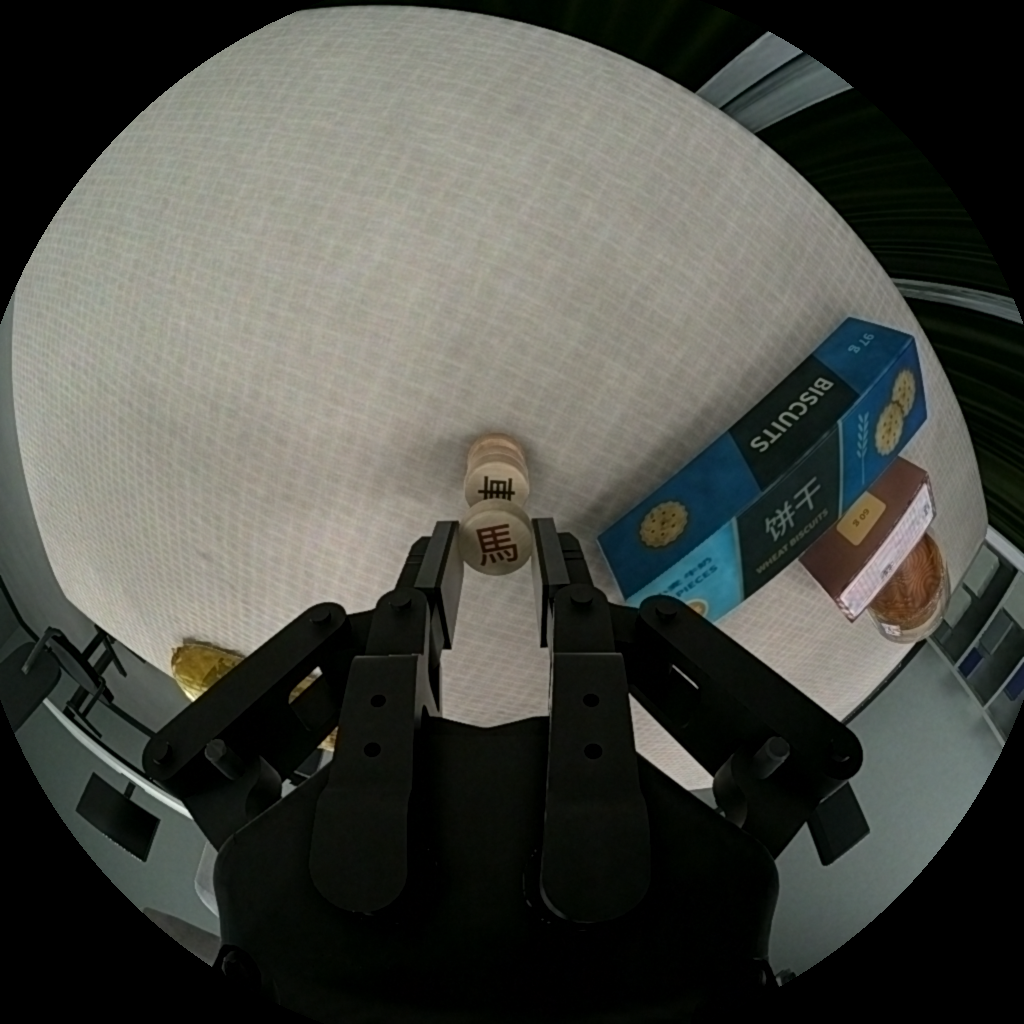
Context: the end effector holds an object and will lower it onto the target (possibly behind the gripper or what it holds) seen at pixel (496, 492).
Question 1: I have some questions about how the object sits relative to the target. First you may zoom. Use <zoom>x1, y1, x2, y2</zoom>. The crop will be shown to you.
<zoom>410, 410, 590, 590</zoom>
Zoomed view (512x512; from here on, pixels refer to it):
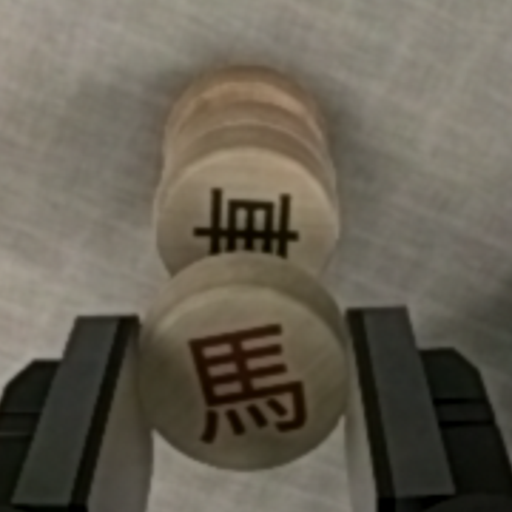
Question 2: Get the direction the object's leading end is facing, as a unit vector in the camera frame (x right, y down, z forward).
[-0.02, -0.44, 0.90]
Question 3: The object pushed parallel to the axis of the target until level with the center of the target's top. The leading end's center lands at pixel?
[247, 273]
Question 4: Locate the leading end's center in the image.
[245, 341]
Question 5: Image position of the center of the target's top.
[245, 234]
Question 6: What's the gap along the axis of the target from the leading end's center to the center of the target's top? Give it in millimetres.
18 mm
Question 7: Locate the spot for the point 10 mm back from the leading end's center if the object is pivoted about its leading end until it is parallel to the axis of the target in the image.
[244, 387]
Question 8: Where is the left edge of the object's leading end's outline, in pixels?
[143, 338]
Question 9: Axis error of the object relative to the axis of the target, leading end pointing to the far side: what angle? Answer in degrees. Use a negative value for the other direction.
2
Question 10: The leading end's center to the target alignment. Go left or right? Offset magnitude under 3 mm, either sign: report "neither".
neither
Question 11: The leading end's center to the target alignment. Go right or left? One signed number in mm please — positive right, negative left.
0
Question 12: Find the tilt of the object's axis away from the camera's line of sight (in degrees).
29°
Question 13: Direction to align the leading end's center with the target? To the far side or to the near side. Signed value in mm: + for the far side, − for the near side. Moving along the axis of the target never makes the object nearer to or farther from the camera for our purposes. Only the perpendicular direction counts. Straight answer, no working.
-6
